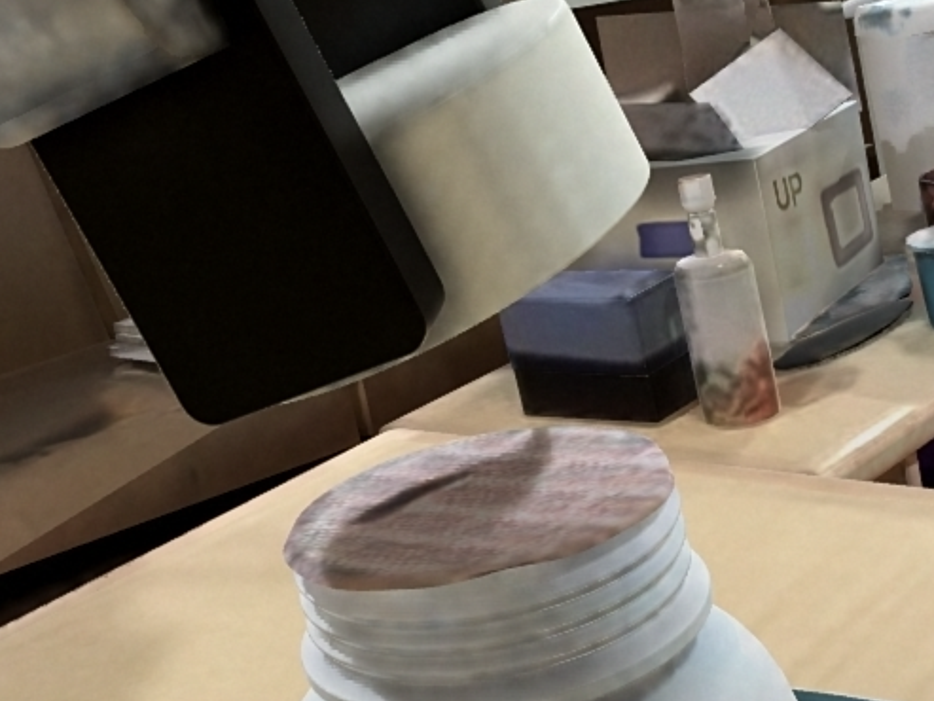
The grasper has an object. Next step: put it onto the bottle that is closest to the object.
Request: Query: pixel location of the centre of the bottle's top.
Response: (479, 497)
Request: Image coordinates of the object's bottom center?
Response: (424, 275)
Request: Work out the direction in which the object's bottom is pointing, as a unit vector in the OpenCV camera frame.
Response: [0.47, 0.86, 0.20]
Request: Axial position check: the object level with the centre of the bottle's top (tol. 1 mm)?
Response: no
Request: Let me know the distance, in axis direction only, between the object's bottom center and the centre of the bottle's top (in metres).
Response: 0.0216 m
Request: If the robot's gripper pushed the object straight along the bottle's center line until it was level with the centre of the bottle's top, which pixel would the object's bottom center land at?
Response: (474, 498)
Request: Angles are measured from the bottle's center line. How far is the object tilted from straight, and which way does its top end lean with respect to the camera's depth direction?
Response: 2 degrees, top end toward the camera
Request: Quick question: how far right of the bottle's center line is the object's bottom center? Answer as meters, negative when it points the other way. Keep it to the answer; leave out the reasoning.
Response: -0.0004
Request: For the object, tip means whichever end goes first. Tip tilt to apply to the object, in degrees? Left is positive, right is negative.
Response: +15°
